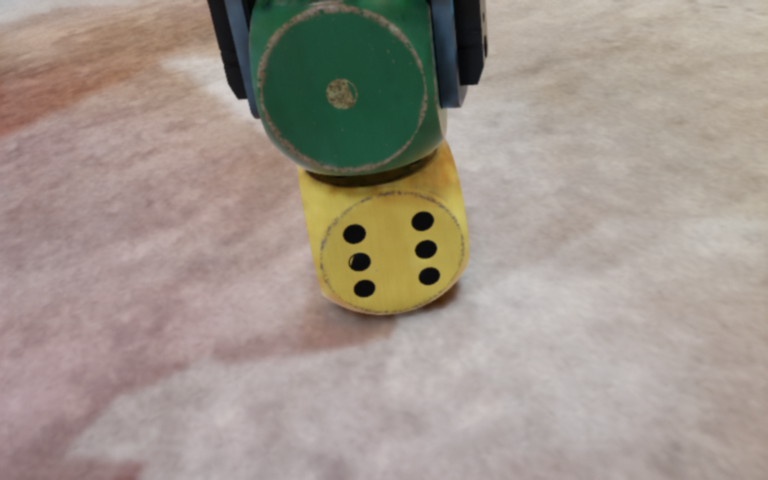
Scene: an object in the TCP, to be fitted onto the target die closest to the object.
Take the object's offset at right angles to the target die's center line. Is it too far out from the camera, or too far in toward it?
Too far in toward the camera, 5.6 mm.

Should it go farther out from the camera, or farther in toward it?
Farther out from the camera, 5.6 mm.

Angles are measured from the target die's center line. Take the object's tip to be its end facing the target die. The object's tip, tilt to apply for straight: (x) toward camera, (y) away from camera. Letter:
y

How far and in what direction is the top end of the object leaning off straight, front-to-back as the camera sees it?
5° away from the camera

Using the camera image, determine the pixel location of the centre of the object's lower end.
[367, 145]

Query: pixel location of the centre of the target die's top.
[371, 150]

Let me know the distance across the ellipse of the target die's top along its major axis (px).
149 px

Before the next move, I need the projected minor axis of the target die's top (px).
67 px

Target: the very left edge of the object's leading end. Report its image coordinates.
[290, 157]

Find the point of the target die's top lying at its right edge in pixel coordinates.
[445, 138]

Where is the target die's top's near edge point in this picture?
[377, 187]

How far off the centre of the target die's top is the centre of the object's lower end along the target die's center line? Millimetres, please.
4.8 mm

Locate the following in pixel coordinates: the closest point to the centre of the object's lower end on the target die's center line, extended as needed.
[369, 137]
